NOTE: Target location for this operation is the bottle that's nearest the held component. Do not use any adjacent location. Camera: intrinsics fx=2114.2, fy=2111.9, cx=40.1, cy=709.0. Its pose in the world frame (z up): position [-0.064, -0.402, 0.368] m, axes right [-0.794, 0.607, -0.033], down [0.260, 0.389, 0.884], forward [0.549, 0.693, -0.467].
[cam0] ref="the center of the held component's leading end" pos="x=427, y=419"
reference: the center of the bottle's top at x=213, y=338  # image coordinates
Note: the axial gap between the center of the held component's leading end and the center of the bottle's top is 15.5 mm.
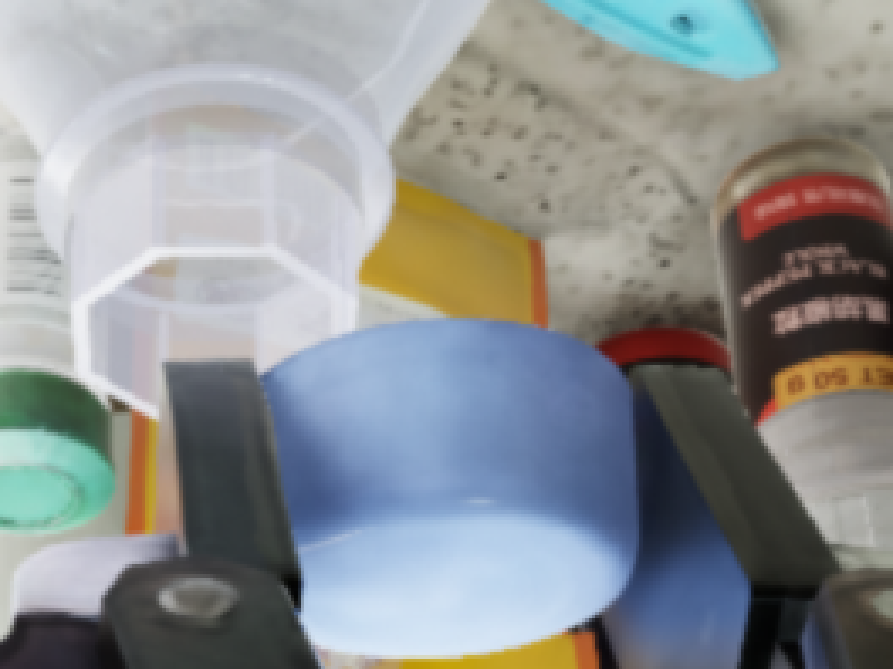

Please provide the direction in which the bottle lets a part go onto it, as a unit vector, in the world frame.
[0.00, 0.00, -1.00]
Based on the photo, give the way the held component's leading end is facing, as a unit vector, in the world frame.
[-0.06, -0.11, -0.99]
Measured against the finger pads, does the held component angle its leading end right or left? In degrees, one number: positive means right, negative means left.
0
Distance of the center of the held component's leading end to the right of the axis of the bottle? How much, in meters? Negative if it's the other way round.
0.0178
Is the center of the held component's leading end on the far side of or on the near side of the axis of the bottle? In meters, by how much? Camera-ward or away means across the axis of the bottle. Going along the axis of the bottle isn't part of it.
near side, 0.0077 m
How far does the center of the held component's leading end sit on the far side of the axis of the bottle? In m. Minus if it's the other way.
-0.0077
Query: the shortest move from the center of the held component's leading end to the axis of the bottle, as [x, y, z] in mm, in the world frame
[19.3, -2.1, 0.0]
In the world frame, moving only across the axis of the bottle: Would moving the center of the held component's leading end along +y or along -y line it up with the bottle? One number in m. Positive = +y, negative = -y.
-0.0021
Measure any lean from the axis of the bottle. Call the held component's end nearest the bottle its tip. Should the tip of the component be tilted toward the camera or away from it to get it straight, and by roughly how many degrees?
Away from the camera, 7°
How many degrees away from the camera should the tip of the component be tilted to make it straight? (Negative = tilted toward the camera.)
7°
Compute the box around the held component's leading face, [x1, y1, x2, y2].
[230, 315, 632, 507]
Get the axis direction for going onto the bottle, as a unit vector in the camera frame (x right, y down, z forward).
[0.03, -0.88, 0.47]
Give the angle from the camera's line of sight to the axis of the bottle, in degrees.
52°
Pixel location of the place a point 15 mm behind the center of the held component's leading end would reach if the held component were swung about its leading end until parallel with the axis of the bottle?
x=437, y=577
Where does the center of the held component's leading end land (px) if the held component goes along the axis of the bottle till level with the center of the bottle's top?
x=418, y=269
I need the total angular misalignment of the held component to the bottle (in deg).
7°
